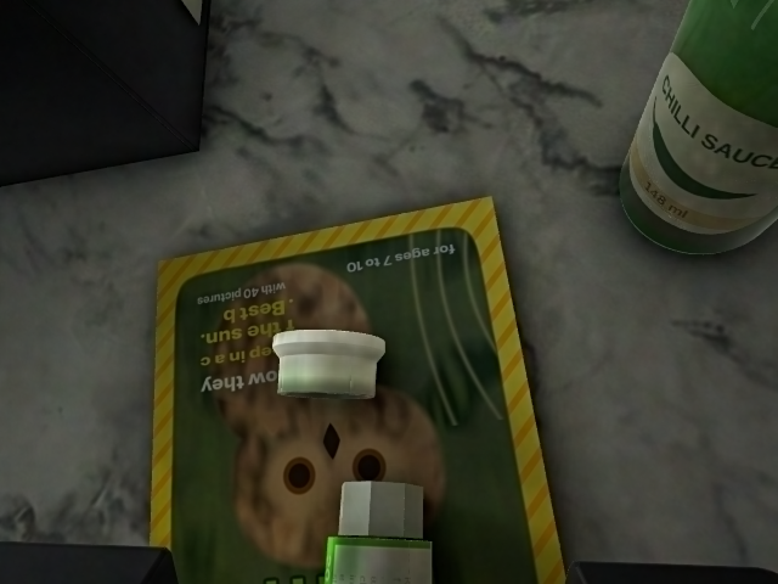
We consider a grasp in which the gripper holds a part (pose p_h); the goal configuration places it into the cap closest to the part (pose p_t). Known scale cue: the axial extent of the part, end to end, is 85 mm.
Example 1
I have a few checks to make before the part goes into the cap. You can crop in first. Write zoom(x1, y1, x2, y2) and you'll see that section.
zoom(200, 214, 570, 584)
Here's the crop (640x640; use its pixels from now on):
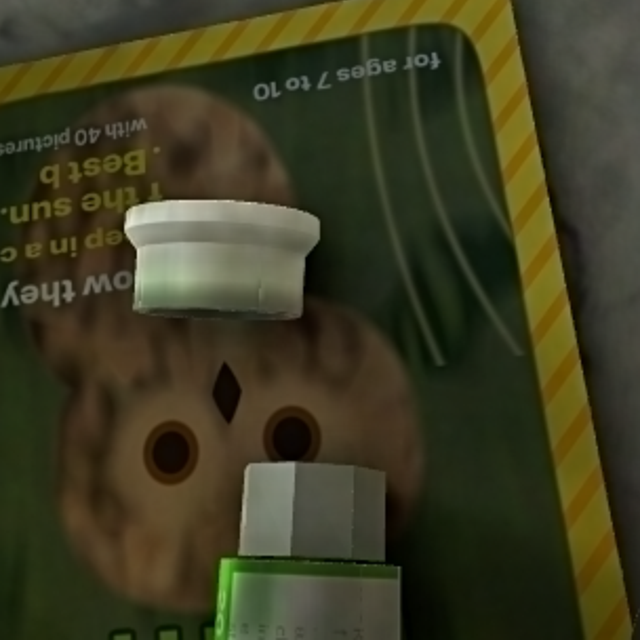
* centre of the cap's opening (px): (218, 314)
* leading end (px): (314, 469)
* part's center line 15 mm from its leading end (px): (310, 569)
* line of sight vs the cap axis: 87°
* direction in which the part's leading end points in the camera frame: [0.04, -0.90, 0.44]
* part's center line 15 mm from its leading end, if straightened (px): (311, 568)
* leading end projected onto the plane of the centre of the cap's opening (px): (318, 317)

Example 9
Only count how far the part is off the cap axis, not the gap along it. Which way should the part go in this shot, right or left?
It should go left.

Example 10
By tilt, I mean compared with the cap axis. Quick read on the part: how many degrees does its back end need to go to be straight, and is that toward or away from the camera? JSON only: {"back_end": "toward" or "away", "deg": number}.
{"back_end": "away", "deg": 11}

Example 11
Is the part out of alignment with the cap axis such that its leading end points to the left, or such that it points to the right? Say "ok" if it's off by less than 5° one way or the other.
ok
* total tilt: 11°
